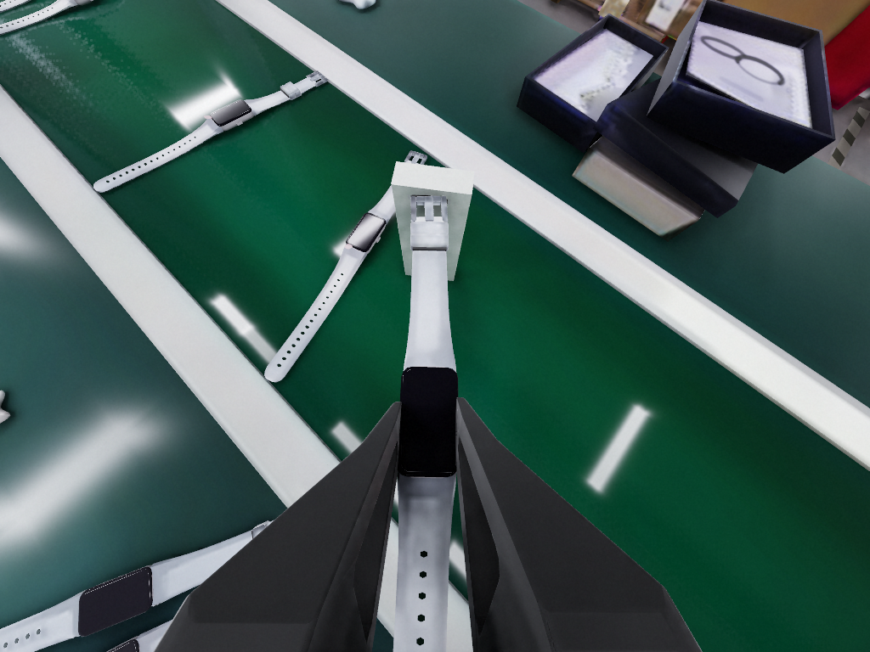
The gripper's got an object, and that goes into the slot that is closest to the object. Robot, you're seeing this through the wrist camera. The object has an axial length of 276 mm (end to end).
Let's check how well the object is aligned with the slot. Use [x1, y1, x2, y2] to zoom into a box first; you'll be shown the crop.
[340, 140, 490, 290]
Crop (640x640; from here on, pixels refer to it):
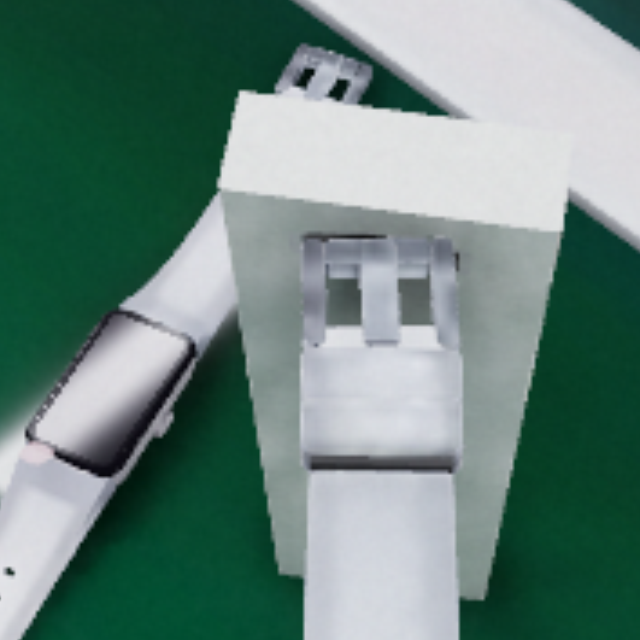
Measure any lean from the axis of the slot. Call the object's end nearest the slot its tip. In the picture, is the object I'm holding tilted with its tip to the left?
Yes
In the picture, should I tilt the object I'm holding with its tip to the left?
No
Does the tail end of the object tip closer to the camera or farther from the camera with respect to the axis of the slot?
closer
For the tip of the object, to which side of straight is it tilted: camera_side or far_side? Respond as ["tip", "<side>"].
["tip", "far_side"]
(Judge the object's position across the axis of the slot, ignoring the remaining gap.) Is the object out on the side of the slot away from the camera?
No
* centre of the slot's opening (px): [380, 248]
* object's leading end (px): [379, 239]
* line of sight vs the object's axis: 45°
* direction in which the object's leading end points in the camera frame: [0.00, -0.95, 0.32]
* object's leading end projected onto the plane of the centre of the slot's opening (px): [381, 228]
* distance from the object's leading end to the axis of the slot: 3.6 mm
